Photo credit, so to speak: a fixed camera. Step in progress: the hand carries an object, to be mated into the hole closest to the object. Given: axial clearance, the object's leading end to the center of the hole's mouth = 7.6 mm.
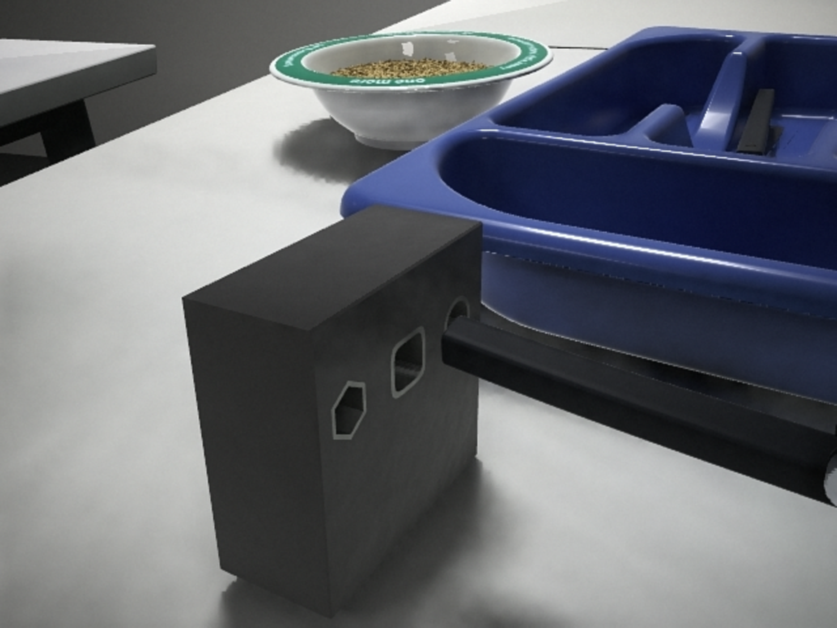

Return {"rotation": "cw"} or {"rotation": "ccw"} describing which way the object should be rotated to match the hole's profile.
{"rotation": "cw"}

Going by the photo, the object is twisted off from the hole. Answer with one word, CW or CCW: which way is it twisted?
CCW

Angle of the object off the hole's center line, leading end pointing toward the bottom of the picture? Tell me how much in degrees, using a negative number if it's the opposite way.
-3.8

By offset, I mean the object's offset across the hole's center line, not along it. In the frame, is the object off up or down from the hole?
up

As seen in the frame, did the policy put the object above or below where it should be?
Above

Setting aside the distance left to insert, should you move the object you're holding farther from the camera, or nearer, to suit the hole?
Nearer

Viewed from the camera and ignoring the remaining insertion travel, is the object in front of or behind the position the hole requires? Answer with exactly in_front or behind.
behind

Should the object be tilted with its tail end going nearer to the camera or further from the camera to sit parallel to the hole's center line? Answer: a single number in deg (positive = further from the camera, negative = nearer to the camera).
-3.0

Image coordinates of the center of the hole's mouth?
(408, 362)

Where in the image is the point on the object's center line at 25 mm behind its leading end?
(559, 374)

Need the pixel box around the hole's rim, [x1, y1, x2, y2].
[393, 329, 422, 396]

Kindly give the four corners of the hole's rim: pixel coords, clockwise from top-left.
(393, 351), (422, 329), (422, 372), (394, 396)

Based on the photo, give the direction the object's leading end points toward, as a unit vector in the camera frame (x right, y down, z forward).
[-0.87, -0.27, 0.41]

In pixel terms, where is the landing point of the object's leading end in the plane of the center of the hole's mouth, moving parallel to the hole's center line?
(419, 331)

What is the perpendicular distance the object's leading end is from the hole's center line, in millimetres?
7.1
